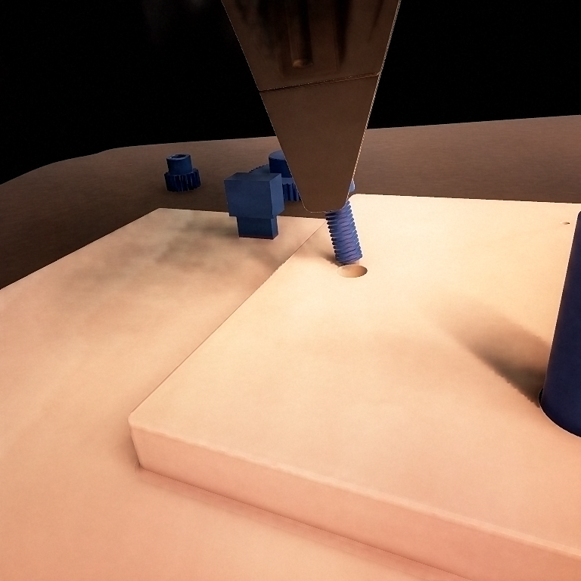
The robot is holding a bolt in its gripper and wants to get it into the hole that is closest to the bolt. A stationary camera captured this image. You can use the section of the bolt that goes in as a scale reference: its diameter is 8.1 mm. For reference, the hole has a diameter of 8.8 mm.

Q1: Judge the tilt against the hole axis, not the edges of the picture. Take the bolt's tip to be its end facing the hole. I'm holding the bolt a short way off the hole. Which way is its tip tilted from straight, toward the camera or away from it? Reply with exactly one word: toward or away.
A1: toward
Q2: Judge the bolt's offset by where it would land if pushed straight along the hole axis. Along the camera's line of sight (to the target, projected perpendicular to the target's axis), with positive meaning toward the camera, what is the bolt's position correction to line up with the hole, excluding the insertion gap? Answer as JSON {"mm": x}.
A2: {"mm": 5.0}
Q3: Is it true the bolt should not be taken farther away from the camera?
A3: Yes
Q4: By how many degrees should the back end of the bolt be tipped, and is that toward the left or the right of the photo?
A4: 11.4°, toward the right.
